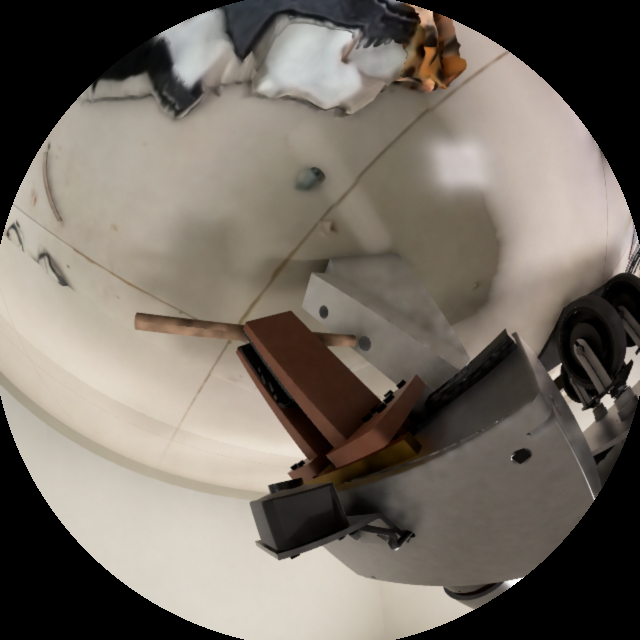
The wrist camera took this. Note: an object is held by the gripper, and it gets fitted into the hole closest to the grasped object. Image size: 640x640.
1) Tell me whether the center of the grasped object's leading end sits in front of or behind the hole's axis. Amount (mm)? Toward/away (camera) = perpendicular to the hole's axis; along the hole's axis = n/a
behind, 6.0 mm
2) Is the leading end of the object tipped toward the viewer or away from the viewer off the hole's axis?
toward
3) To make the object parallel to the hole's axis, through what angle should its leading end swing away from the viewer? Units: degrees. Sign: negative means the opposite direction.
8
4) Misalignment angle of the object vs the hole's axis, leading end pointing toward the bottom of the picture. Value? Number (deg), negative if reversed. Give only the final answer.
13
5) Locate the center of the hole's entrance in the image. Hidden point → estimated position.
x=364, y=343
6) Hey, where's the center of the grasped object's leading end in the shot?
x=353, y=340
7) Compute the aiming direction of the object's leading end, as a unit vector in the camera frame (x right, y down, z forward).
[0.85, 0.10, 0.52]
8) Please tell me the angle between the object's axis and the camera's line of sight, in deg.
50°
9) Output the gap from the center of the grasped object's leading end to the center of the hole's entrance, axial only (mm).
2.8 mm
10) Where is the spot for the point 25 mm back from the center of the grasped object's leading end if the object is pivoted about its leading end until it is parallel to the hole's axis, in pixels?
x=322, y=347
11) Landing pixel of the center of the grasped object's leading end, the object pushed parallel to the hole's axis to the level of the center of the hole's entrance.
x=355, y=339
